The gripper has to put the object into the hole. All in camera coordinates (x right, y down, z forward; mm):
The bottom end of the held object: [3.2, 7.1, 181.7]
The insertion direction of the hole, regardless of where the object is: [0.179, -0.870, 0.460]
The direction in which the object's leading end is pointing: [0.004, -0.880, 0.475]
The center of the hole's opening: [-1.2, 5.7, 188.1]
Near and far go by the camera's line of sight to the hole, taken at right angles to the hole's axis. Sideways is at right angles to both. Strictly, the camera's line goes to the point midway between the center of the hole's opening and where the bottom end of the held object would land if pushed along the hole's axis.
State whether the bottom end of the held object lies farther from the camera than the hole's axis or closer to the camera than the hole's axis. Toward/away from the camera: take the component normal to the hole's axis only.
closer

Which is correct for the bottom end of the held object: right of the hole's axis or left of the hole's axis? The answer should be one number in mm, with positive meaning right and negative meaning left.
5

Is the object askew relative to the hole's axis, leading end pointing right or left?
left

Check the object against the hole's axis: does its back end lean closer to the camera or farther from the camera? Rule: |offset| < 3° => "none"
none
